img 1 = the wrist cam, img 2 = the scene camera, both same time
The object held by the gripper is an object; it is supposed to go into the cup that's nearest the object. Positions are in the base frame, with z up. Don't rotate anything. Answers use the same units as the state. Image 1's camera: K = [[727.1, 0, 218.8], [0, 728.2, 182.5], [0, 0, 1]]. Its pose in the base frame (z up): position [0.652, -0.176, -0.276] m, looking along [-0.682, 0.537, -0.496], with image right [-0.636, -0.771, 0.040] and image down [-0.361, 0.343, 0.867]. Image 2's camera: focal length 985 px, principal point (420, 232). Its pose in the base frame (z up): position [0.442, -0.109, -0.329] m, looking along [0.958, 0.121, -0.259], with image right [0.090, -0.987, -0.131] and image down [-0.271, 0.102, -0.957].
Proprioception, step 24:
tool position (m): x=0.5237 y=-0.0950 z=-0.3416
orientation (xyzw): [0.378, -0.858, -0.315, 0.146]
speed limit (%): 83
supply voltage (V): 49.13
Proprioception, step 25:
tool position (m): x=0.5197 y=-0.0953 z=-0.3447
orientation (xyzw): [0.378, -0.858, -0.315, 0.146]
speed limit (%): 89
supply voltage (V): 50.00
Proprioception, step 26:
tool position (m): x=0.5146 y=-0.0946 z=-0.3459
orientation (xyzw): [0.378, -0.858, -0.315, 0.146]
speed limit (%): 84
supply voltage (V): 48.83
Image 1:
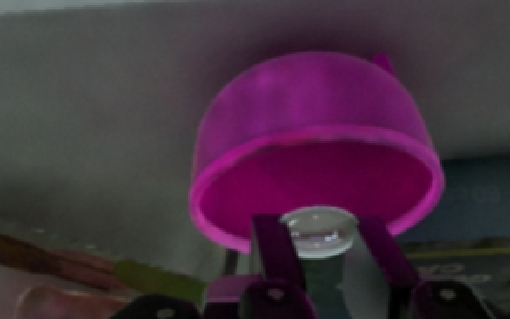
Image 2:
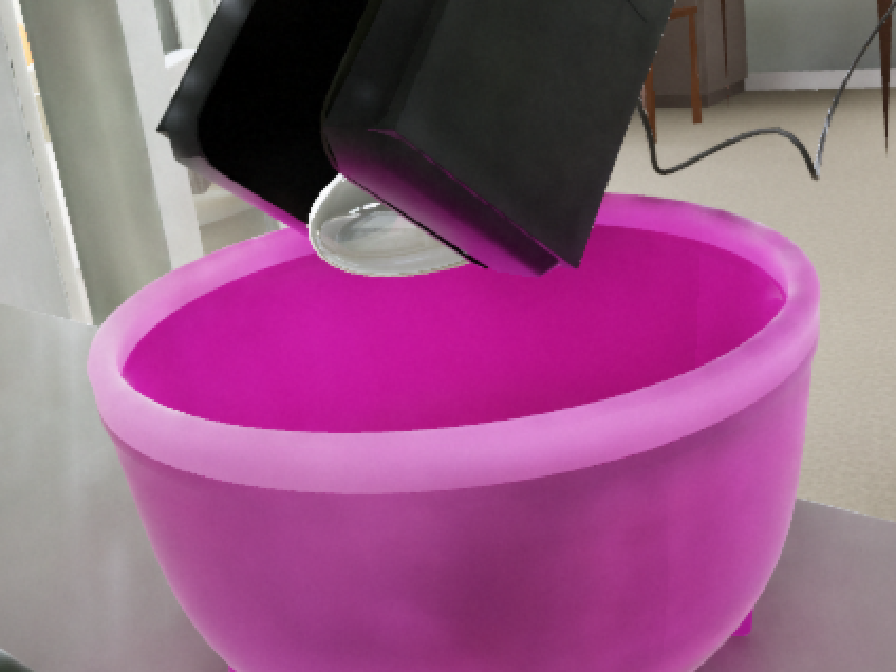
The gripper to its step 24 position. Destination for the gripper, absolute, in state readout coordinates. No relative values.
x=0.5237 y=-0.0950 z=-0.3416

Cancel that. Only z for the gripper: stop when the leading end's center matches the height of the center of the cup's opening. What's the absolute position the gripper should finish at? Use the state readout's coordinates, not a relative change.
x=0.5146 y=-0.0946 z=-0.3492
